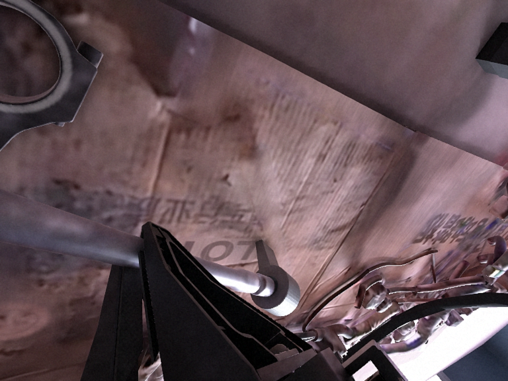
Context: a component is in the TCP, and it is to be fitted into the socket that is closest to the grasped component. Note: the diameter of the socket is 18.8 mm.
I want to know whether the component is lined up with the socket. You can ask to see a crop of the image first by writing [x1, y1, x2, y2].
[200, 220, 300, 320]
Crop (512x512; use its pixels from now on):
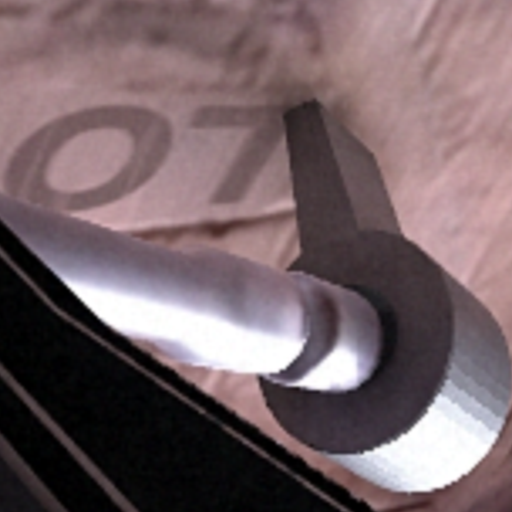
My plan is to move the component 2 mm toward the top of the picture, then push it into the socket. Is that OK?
Not yet. Swing the component's rear end 6° toward the top of the picture and 14° away from the viewer, pivoting on its leading end. Then make that move, and slide it straight in.
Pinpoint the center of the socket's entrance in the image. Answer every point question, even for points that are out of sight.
(351, 335)
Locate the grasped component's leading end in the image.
(338, 339)
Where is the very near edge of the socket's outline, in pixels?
(389, 362)
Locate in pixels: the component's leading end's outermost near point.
(378, 367)
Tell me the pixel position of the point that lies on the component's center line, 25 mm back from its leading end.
(293, 327)
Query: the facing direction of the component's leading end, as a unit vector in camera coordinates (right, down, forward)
[0.34, 0.39, 0.86]
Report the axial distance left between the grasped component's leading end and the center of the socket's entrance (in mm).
3 mm
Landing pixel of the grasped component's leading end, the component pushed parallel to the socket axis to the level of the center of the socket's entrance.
(345, 345)
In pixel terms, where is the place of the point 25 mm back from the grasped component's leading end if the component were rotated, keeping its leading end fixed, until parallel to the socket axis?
(275, 295)
